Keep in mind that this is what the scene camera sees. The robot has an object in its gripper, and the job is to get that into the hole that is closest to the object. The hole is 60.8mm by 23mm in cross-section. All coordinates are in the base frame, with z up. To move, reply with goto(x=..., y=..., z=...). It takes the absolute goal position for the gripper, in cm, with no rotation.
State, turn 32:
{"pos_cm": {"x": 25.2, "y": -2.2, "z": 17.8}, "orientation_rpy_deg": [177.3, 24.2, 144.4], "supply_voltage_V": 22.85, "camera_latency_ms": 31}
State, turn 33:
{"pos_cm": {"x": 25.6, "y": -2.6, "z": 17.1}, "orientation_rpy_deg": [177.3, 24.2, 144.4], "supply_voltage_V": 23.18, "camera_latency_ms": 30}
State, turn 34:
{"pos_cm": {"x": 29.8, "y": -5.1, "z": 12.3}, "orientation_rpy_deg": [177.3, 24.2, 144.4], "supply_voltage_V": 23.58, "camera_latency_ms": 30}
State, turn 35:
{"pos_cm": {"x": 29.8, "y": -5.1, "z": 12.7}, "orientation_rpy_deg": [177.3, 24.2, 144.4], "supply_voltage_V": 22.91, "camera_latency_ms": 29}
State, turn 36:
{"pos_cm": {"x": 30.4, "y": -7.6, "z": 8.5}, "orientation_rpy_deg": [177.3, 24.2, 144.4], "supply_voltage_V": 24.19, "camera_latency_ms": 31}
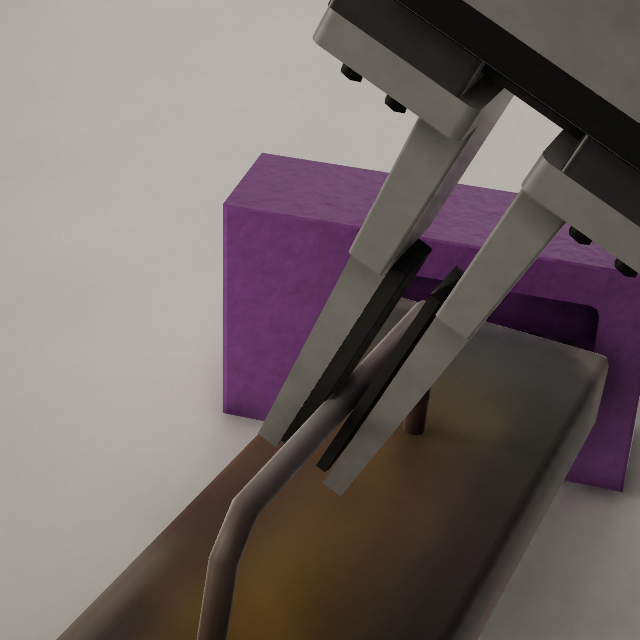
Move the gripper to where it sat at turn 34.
goto(x=29.8, y=-5.1, z=12.3)
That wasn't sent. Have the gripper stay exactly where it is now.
goto(x=30.4, y=-7.6, z=8.5)
